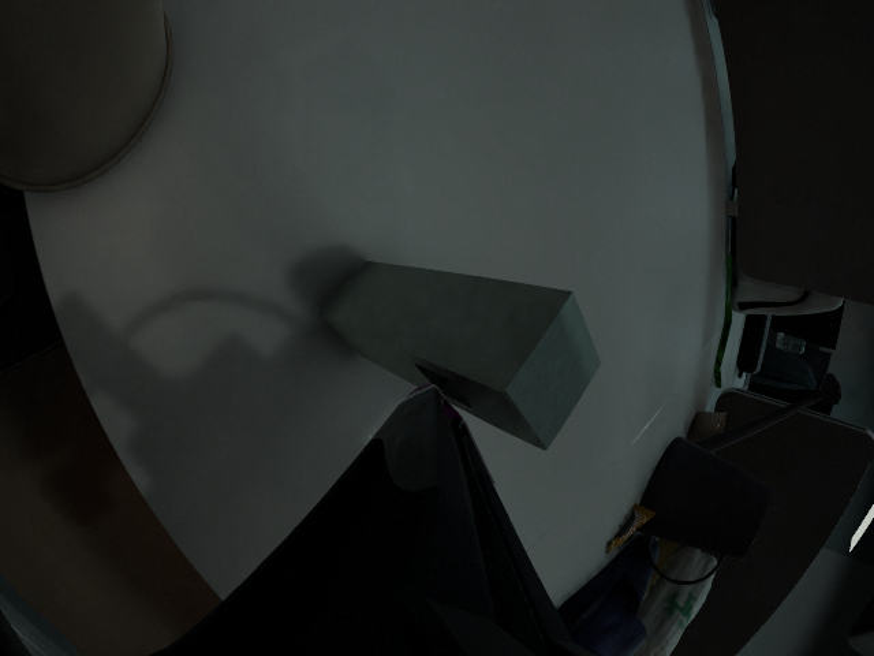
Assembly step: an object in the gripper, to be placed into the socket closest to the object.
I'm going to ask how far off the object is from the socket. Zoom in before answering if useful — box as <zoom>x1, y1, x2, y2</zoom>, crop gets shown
<zoom>380, 310, 540, 470</zoom>
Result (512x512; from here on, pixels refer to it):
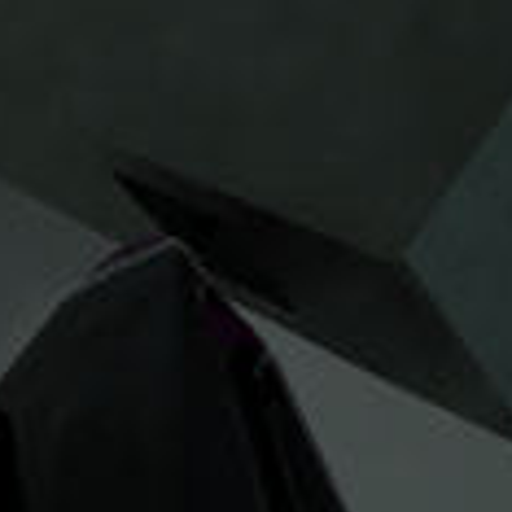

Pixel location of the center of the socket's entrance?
(202, 241)

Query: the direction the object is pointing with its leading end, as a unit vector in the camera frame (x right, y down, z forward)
[0.74, -0.67, 0.10]

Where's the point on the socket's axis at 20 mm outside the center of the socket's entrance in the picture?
(43, 440)

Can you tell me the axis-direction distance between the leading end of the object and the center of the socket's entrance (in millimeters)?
2.4 mm

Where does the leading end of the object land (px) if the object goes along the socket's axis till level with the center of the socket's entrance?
(234, 265)

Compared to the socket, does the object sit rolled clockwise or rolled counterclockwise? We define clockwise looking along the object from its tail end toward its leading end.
counterclockwise

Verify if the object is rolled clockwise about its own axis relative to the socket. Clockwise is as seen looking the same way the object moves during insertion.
no

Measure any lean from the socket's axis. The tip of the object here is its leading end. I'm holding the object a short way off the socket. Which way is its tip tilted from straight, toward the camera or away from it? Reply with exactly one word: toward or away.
toward

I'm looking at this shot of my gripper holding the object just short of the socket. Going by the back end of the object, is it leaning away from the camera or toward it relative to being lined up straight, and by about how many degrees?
Away from the camera, 11°

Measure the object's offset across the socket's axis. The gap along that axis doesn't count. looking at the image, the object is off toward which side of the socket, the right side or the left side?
the right side

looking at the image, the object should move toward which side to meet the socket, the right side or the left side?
the left side

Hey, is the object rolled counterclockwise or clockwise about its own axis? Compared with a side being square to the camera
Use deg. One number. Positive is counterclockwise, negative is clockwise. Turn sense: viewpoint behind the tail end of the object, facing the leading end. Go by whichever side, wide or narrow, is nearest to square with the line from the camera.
-24
